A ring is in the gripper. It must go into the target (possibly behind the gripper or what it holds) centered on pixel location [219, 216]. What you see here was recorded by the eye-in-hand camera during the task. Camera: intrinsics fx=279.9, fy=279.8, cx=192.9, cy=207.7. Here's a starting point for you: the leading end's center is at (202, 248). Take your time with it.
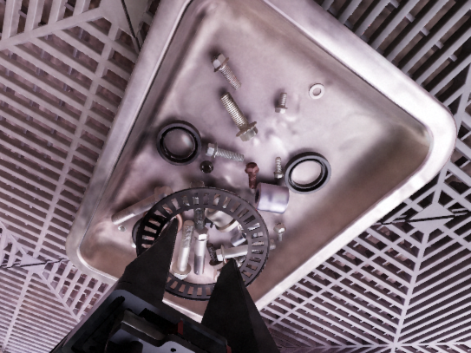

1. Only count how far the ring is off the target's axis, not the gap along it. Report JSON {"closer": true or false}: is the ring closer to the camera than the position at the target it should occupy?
{"closer": false}
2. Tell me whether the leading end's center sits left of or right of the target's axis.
Left
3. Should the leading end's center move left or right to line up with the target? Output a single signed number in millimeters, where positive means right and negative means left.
10.9
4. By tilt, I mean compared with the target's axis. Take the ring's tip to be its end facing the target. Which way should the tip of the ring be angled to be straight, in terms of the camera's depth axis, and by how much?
Toward the camera, 11°
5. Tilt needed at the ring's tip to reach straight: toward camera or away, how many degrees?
Toward, 11°
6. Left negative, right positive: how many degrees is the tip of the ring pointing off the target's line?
-4°
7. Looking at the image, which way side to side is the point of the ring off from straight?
Left
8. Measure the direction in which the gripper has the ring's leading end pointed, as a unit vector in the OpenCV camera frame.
[0.02, -0.43, 0.90]
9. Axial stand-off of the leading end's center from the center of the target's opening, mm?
23.2 mm
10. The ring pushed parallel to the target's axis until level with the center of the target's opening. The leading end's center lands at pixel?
(204, 227)
